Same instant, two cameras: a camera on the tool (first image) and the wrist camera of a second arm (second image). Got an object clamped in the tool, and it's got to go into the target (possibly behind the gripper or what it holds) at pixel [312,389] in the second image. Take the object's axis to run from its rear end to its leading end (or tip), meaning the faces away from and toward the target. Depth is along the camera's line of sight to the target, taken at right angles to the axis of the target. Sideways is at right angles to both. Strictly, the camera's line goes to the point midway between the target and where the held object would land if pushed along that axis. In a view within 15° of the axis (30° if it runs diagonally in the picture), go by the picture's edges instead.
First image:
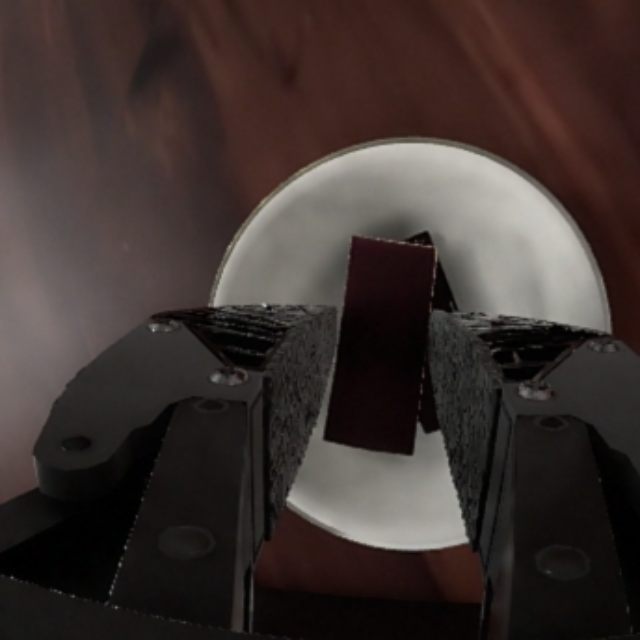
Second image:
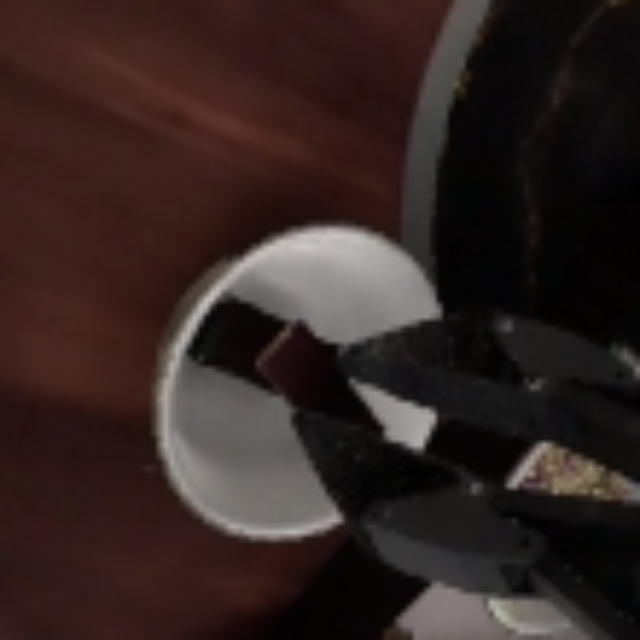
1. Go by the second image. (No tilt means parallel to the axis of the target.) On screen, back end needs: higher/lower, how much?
Lower, 16°

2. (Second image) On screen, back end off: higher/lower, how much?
Higher, 16°

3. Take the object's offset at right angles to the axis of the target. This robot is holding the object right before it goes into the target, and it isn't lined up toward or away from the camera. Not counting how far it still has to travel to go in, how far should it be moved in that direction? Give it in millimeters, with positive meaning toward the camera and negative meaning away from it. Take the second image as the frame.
-1 mm

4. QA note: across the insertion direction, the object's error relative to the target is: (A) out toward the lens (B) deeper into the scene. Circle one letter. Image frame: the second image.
A
